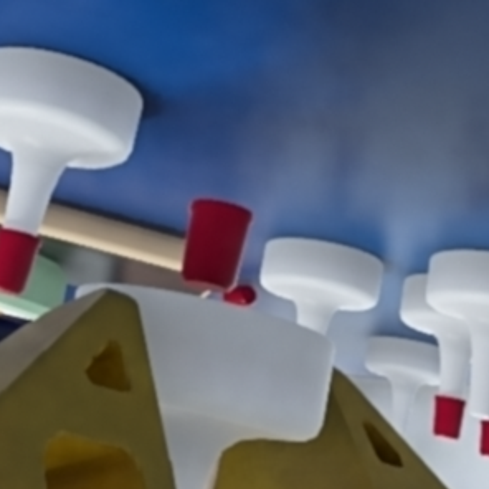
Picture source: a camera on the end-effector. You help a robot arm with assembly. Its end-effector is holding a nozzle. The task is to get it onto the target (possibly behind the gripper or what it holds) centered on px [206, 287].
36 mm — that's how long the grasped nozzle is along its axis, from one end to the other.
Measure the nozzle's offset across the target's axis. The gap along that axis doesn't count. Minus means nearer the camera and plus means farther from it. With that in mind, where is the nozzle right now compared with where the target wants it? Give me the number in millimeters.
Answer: -4 mm

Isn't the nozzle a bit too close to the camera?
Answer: Yes

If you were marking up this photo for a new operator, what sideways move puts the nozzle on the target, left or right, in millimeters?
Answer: Left, 1 mm

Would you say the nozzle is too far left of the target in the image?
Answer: No

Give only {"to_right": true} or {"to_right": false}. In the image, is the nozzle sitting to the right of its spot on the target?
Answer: {"to_right": true}
